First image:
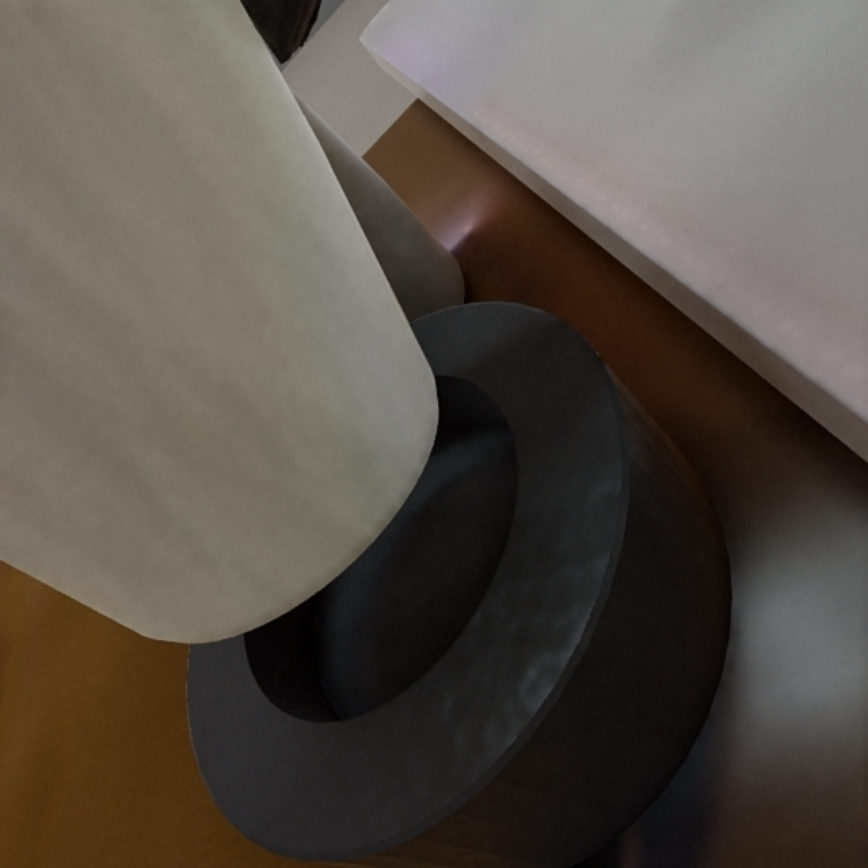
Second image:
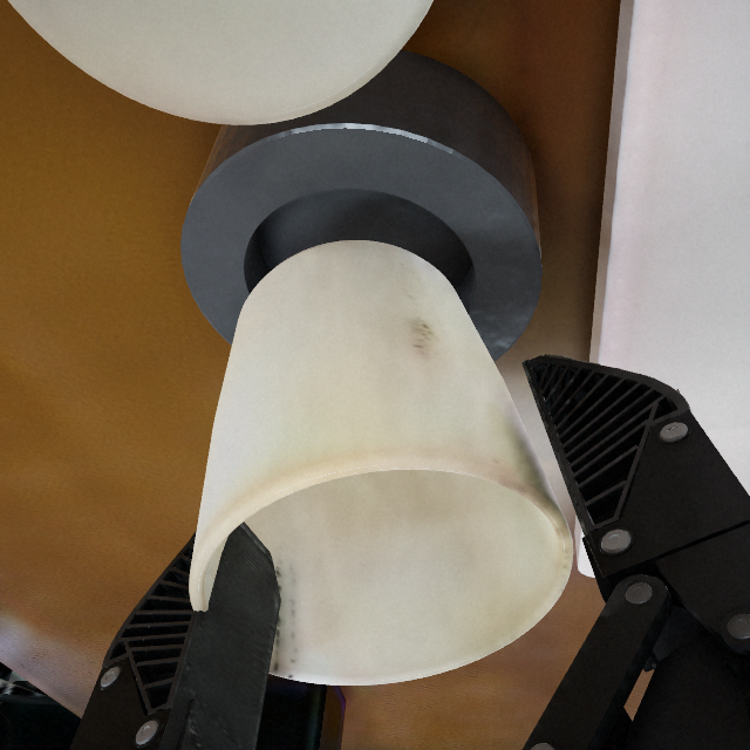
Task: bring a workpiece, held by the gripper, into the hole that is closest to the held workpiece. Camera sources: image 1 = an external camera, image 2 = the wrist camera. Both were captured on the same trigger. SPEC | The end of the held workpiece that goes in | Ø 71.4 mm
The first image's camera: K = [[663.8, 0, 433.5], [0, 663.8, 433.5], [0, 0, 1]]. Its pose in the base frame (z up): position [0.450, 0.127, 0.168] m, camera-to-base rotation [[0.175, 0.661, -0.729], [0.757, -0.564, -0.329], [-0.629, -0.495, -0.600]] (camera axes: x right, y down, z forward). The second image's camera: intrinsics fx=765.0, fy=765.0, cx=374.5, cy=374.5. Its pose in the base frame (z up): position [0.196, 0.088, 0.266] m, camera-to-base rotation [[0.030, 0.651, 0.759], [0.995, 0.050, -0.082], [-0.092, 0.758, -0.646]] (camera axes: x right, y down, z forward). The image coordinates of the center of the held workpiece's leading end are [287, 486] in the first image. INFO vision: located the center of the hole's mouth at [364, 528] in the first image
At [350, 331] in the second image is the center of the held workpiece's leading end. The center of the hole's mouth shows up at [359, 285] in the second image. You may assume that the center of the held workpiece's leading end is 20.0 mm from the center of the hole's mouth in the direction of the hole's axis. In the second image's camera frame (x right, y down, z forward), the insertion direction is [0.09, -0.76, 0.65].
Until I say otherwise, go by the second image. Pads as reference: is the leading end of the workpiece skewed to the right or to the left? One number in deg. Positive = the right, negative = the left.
1
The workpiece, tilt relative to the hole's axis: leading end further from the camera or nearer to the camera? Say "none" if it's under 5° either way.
Further
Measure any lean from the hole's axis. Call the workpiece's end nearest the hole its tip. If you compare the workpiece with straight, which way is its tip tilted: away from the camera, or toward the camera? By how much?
Away from the camera, 10 degrees
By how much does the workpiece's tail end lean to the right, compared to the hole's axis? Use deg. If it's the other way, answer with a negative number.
10
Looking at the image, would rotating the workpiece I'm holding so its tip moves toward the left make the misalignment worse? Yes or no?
Yes
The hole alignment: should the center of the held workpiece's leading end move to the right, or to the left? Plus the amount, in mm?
0.4 mm right
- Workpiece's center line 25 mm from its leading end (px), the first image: [195, 388]
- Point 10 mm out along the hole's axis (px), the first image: [328, 507]
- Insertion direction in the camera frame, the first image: [0.63, 0.49, 0.60]
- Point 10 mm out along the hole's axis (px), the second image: [355, 307]
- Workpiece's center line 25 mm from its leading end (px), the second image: [358, 386]
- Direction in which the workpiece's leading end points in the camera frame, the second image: [-0.10, -0.65, 0.75]
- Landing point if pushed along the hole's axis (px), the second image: [357, 286]
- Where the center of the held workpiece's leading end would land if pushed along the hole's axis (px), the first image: [362, 530]
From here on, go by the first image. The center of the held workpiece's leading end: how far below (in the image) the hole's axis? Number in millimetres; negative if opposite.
0.5
